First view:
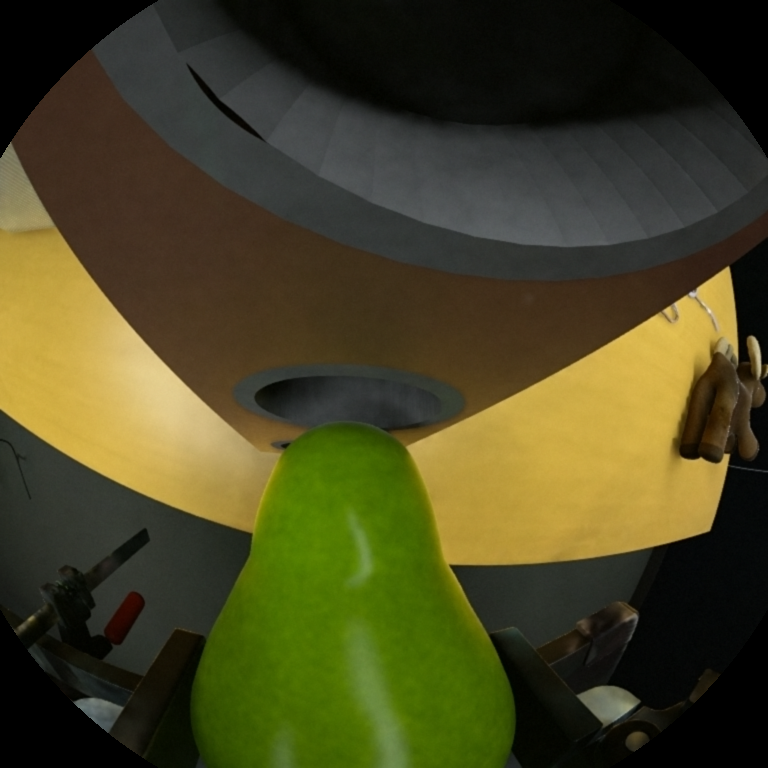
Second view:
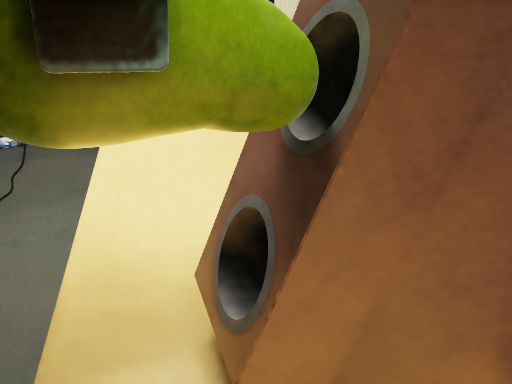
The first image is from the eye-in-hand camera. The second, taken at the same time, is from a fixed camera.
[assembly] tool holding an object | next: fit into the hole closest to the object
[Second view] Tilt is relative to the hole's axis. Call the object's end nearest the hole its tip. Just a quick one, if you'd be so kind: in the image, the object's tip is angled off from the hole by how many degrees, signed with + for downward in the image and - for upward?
+3°

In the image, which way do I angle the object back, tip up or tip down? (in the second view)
Tip up

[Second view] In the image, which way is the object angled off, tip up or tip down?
Tip down

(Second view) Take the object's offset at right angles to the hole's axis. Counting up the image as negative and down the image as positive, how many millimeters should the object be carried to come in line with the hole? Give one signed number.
-4.7 mm

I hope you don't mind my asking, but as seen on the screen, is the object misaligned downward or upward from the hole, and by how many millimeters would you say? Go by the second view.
Downward, 4.7 mm

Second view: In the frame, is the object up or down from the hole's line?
It's down from the line in the frame.
